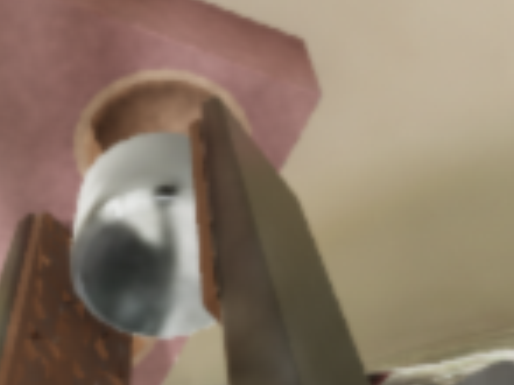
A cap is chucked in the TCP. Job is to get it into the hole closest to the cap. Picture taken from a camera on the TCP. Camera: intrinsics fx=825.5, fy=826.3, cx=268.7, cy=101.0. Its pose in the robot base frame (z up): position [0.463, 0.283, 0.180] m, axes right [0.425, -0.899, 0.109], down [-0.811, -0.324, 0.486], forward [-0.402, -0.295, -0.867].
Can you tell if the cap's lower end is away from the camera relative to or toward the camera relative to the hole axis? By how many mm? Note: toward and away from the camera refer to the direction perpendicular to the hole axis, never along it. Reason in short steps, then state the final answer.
Leading end at (163, 205), hole at (164, 148)
Gap along the axis ≈ 15.7 mm
Pushed straight in, it lands at (163, 157)
Its miss has a component of 9.6 px away from the camera
Scale that way ≈ 4.28 px/mm
Offset = 9.6 / 4.28 = 2.2 mm
So: away, 2.2 mm

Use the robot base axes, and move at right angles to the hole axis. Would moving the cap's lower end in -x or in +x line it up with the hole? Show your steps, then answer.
Move right ≈ 0.2 mm, along [0.37, -0.93, 0.00]
Move away from the camera ≈ -2.2 mm, along [-0.93, -0.37, 0.00]
x: 0.2 × 0.37 + -2.2 × -0.93 = 2.1 mm
So: +x

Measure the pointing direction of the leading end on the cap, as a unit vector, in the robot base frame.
[-0.06, -0.01, -1.00]

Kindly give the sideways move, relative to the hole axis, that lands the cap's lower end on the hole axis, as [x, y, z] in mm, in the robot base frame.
[2.2, 0.6, 0.0]

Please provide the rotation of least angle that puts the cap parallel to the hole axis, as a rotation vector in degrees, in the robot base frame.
[1, -4, 0]
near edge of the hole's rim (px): (164, 78)
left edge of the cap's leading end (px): (78, 206)
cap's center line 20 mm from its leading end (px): (164, 273)
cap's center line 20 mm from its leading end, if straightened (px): (162, 279)
